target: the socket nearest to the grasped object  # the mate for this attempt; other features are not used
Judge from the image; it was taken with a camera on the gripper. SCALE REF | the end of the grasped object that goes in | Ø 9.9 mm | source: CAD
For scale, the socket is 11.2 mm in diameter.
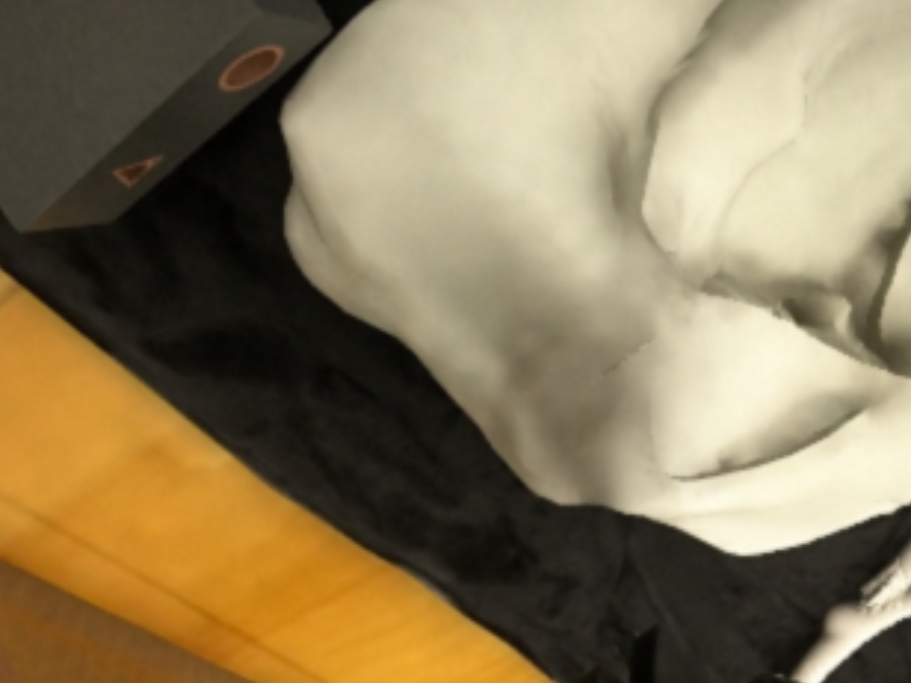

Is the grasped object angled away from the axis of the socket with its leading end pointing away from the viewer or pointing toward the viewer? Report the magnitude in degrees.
23.6° away

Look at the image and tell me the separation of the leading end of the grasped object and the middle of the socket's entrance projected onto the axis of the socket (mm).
140

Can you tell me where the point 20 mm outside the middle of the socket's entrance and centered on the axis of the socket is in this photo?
(312, 165)

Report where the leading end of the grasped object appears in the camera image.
(622, 636)

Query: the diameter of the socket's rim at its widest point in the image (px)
59

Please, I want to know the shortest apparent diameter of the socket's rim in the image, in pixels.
23

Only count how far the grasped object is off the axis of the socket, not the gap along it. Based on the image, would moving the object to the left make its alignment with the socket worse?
No

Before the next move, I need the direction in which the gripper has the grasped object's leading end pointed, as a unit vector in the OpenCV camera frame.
[-0.52, -0.84, 0.16]

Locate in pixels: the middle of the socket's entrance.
(251, 68)

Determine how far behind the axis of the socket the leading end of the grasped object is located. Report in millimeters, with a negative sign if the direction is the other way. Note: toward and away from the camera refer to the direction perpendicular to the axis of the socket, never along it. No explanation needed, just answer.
2
